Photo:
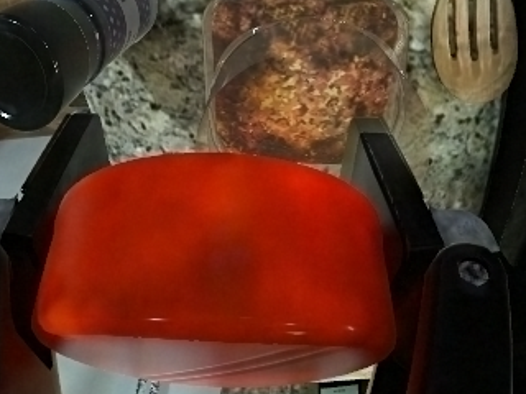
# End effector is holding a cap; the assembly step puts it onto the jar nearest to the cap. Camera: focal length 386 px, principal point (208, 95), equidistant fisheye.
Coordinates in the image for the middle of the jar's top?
(315, 166)

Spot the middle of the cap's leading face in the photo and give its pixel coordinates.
(217, 251)

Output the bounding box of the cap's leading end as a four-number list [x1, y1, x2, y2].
[59, 147, 379, 300]

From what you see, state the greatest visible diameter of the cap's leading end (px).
320 px

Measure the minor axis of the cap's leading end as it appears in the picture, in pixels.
151 px

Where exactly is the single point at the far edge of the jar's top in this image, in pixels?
(305, 249)

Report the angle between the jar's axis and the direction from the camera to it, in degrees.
37°

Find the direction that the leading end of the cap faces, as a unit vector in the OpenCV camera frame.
[0.06, -0.66, 0.75]

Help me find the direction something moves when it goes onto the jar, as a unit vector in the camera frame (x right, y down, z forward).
[0.15, -0.43, 0.89]

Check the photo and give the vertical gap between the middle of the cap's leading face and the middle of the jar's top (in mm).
18.8 mm

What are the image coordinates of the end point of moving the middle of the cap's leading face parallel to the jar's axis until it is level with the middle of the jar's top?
(229, 186)

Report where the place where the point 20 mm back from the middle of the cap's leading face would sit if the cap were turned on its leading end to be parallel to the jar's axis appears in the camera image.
(198, 349)

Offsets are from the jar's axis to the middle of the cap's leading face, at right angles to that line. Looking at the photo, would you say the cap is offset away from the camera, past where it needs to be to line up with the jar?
Yes

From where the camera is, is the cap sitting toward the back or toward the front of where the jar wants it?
back

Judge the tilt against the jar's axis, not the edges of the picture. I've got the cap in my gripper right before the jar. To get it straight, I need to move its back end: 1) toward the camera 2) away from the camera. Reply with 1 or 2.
1

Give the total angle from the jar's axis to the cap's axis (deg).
16°
